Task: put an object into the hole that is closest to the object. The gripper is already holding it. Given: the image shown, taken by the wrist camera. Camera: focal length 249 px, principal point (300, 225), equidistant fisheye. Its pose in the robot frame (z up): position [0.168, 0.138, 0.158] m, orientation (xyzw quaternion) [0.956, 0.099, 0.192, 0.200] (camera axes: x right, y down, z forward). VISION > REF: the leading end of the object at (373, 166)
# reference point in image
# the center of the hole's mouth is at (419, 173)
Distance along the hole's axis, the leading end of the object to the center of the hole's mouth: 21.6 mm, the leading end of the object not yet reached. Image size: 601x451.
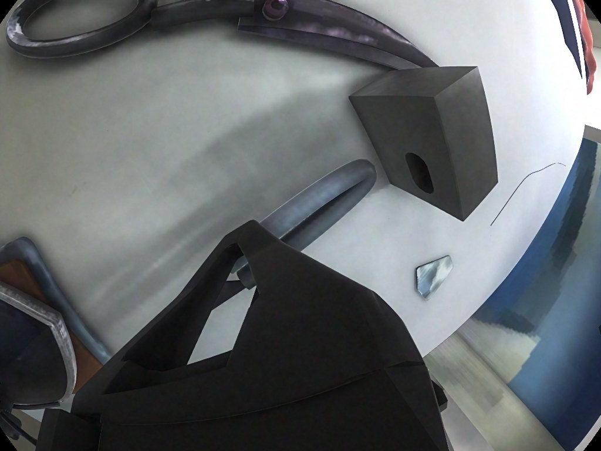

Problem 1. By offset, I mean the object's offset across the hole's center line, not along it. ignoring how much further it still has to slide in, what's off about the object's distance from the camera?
it's too close

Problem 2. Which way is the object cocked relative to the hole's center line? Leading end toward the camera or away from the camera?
Away

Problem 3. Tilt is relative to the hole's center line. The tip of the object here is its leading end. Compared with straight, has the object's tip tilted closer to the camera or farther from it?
Farther from the camera.

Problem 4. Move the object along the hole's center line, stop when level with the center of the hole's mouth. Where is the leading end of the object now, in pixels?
(407, 139)

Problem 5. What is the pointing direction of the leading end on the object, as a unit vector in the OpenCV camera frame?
[0.79, -0.61, 0.07]

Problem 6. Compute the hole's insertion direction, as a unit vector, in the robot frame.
[0.64, 0.77, 0.00]

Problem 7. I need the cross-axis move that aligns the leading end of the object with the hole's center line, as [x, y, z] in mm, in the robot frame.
[14.8, -12.4, 0.2]

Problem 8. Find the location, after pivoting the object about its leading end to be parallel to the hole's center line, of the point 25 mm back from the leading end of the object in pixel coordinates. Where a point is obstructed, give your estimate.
(326, 202)

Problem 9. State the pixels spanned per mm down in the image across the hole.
2.1
